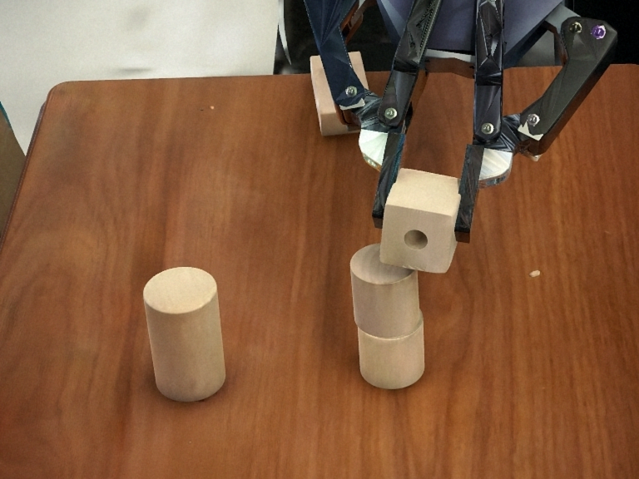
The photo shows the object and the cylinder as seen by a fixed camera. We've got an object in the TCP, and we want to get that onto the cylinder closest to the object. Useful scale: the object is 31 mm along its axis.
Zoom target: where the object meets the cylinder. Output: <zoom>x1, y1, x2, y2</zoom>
<zoom>310, 90, 560, 340</zoom>
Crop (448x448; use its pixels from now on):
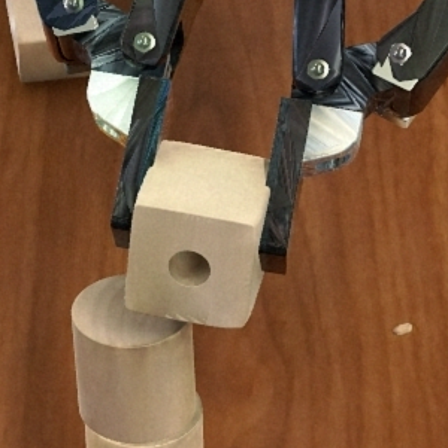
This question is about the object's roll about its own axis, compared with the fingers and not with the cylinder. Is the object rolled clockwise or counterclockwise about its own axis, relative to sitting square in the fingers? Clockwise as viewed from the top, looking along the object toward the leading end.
Clockwise
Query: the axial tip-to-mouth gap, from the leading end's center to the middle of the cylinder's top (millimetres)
8 mm
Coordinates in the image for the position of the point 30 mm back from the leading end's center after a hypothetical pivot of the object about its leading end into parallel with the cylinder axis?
(192, 185)
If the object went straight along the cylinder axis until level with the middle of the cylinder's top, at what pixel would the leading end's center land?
(196, 313)
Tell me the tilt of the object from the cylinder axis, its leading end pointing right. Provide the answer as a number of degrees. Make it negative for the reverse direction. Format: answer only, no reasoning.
-6.3
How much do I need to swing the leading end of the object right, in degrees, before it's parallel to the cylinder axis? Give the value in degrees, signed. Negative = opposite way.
6.3
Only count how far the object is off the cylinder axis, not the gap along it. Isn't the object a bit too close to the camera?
Yes
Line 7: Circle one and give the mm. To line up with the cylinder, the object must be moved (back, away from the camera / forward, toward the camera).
Back, away from the camera, 3 mm
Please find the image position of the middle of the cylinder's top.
(131, 309)
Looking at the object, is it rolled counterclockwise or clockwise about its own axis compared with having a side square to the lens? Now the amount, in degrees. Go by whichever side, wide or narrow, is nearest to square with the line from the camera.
Clockwise, 8.3°
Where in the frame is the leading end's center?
(196, 288)
